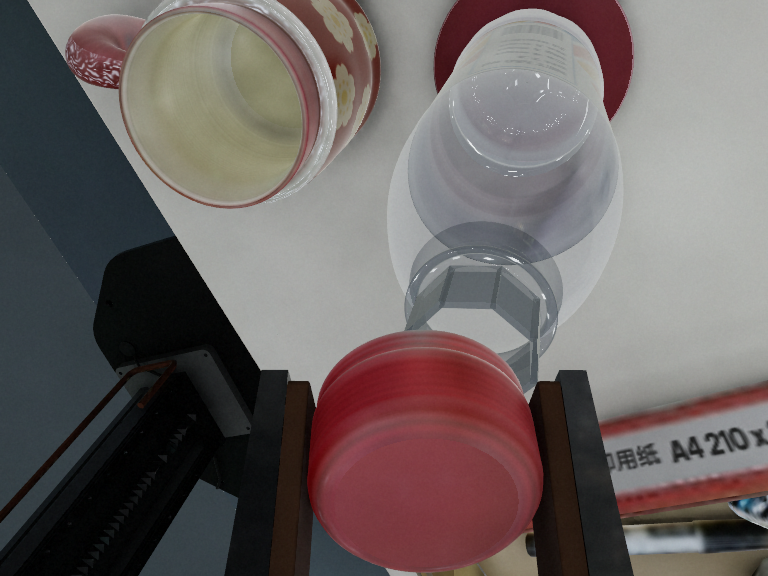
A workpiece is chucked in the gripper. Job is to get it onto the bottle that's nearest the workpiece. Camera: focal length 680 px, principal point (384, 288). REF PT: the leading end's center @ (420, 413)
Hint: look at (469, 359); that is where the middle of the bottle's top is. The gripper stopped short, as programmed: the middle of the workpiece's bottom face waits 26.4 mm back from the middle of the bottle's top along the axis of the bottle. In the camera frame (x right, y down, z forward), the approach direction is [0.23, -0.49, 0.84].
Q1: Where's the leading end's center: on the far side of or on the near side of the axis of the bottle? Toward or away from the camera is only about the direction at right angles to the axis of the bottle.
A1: Near side
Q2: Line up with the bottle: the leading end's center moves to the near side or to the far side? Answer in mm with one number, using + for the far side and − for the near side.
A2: +7
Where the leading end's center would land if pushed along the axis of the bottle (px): (446, 321)
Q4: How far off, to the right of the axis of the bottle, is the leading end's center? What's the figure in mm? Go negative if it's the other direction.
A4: -6
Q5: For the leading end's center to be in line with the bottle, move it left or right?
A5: Right
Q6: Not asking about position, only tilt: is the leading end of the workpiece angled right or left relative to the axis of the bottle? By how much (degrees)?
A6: Left, 12.7°
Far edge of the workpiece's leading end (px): (404, 486)
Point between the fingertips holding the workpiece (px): (421, 401)
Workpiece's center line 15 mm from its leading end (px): (424, 488)
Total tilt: 12.8°
